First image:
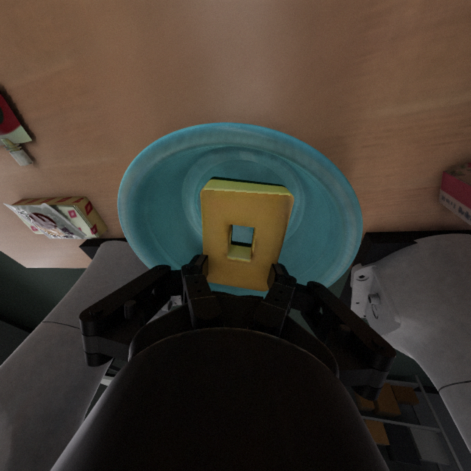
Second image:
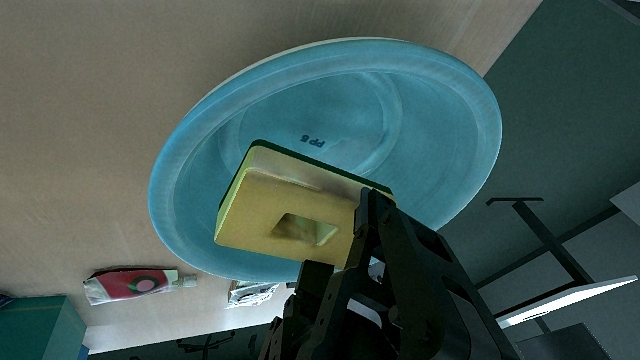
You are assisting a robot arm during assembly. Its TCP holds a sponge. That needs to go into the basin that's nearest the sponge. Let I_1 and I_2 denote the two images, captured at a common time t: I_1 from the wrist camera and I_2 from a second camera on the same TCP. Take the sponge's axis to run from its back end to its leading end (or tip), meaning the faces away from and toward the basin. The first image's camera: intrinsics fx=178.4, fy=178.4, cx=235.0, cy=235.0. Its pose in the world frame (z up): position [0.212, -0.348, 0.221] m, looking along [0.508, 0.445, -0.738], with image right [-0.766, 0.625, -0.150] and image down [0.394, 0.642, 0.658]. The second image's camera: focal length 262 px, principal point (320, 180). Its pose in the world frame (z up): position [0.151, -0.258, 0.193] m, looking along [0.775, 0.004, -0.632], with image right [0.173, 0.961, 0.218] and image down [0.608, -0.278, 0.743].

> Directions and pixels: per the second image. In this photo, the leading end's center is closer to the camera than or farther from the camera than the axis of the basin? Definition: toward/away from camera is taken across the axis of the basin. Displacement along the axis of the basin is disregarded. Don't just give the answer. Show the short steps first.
The second image: leading end at (306, 197), basin at (334, 204)
The first image: leading end at (243, 230), basin at (232, 246)
Let g be the gap along the axis, d the offset away from the second image's camera, and s the offset to the right in the second image
s ≈ -18.0 mm
In the second image it looks -9.6 mm out along the axis: 0.84 g + 0.55 d + 0.03 s = -9.6
In the first image it looks 6.5 mm across the axis (right is positive): -0.67 d + 0.74 s = 6.5
Solving: g = 8.6 mm, d = -29.6 mm
=> Closer
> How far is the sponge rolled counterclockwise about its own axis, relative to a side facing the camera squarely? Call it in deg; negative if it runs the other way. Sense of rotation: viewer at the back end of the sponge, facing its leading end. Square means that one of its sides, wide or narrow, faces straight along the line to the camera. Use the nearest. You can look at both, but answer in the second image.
-32
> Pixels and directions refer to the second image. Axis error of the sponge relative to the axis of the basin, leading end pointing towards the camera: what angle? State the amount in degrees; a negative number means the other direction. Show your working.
If it were straight, the sponge would be seen about 54° from end-on
It's seen about 48° from end-on
Its back end leans 54 - 48 = 6° closer to the camera, so its leading end points farther from the camera
=> -6
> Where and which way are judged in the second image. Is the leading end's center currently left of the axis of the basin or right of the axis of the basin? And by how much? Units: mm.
18.0 mm left
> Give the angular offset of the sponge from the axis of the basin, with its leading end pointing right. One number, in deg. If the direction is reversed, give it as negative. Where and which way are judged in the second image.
6
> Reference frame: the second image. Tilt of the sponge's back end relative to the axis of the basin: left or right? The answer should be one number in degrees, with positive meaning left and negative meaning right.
6
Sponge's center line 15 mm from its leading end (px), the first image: (241, 239)
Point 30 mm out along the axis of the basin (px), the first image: (227, 267)
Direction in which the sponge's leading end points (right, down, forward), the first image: [0.12, -0.55, 0.83]
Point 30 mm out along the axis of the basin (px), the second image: (345, 238)
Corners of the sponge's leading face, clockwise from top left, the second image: (254, 133), (393, 188), (340, 238), (217, 207)
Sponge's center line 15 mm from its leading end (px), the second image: (308, 215)
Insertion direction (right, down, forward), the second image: [-0.22, -0.74, 0.63]
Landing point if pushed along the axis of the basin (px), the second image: (304, 188)
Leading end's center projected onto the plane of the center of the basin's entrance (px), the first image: (244, 225)
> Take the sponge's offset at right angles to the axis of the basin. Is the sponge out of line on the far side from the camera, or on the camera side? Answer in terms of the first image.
On the camera side, 34.0 mm.
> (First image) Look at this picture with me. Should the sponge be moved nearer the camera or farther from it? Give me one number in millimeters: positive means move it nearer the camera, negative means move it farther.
-34.0 mm
